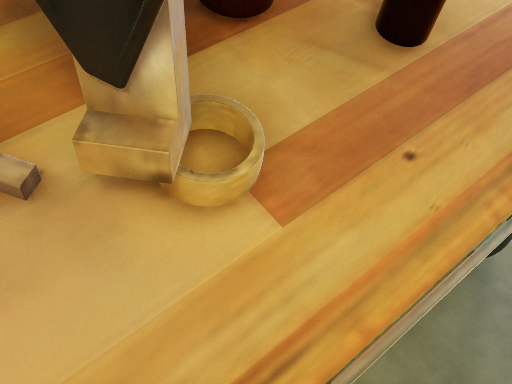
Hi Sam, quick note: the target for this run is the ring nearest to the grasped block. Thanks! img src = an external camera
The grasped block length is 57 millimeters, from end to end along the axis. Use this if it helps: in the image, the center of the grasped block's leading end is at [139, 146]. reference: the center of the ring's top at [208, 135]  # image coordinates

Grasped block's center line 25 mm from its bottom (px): [128, 87]
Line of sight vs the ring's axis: 40°
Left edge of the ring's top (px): [149, 136]
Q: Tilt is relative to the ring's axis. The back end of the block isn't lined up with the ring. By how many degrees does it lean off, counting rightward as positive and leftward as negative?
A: -3°
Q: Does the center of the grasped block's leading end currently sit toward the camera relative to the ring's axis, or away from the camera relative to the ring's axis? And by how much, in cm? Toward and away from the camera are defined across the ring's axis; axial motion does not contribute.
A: Toward, 0.77 cm
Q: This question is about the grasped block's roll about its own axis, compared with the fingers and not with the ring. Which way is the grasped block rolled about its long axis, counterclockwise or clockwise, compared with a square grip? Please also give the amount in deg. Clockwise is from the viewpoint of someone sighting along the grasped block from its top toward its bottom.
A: 0°
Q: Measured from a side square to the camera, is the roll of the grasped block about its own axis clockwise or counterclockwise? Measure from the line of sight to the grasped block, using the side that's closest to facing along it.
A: Clockwise
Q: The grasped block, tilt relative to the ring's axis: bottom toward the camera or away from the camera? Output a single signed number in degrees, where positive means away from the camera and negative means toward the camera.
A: -6
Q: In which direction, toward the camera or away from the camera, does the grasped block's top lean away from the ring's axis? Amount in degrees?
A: Away, 6°
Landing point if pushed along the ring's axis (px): [140, 153]
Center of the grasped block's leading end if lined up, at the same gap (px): [208, 128]
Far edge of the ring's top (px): [205, 93]
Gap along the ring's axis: 0.38 cm
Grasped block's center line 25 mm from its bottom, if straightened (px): [132, 94]
